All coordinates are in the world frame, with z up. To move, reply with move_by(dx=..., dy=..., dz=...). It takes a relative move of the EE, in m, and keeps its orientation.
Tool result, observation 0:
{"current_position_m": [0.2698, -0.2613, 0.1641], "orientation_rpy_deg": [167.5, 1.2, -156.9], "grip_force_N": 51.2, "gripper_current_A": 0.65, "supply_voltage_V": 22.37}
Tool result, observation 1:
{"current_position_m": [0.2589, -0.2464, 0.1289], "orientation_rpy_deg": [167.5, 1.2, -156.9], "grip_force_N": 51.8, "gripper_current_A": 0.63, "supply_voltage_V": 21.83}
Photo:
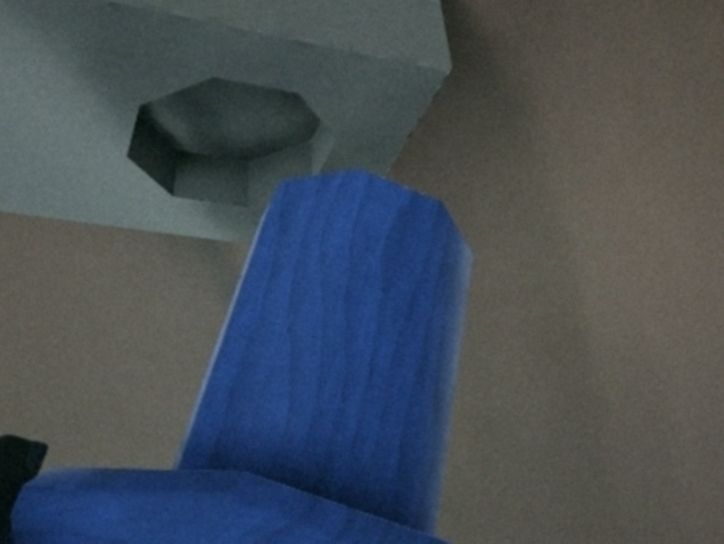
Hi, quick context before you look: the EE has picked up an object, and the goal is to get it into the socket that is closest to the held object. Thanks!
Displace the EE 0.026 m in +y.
move_by(dx=0.0000, dy=0.0260, dz=0.0000)
